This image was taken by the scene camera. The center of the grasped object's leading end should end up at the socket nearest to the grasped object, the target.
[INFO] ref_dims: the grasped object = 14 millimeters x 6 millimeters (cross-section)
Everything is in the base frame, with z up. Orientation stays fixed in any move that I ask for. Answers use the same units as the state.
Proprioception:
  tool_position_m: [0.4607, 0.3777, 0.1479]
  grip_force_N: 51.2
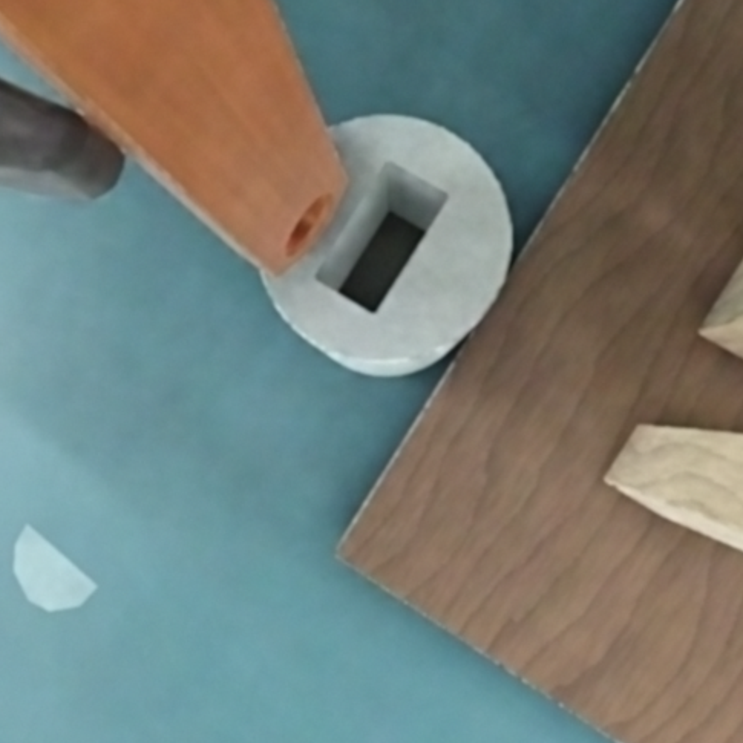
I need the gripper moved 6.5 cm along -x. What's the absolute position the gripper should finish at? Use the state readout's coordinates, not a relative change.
[0.3957, 0.3777, 0.1479]
